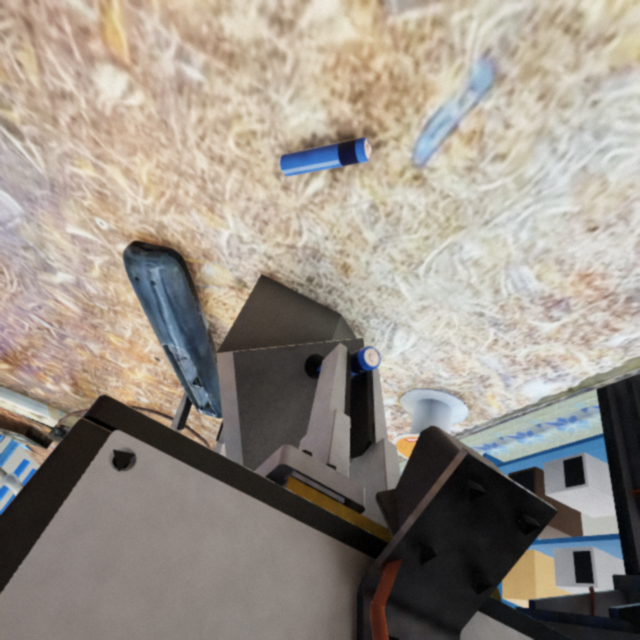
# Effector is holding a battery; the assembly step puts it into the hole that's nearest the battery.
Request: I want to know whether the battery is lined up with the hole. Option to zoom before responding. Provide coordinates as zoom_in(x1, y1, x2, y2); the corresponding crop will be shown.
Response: zoom_in(290, 310, 390, 410)
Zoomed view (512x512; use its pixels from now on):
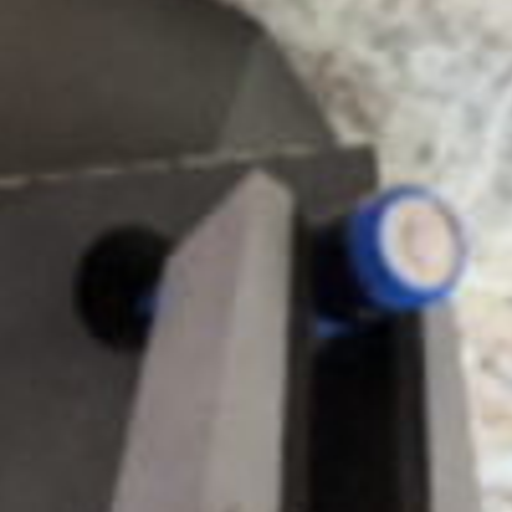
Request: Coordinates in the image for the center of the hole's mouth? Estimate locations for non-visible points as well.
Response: [133, 289]
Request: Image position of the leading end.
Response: [177, 329]
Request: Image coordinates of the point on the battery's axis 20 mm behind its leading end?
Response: [282, 291]
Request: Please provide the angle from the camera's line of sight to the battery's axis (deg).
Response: 31.1
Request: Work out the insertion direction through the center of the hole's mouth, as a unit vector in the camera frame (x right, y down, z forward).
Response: [-0.44, 0.09, 0.89]
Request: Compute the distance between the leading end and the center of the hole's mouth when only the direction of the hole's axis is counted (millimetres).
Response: 4
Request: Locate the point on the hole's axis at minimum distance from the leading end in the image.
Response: [151, 290]
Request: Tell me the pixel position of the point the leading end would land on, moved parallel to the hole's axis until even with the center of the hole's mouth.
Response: [159, 328]
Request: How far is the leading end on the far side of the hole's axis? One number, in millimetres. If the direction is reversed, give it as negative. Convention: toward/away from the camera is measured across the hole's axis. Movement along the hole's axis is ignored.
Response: +3
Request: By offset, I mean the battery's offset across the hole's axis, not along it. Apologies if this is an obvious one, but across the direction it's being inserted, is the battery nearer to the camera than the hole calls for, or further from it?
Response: further
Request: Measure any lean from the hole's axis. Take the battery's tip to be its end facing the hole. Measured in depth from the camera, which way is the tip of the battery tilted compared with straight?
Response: Toward the camera
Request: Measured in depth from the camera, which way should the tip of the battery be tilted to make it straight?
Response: Away from the camera
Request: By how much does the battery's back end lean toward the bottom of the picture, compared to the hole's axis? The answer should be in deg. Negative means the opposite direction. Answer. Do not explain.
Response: -11.8
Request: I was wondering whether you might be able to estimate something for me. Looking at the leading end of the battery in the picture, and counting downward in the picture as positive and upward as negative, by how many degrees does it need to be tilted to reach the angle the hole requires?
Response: -11.8°
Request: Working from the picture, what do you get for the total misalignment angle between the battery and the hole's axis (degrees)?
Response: 12.0
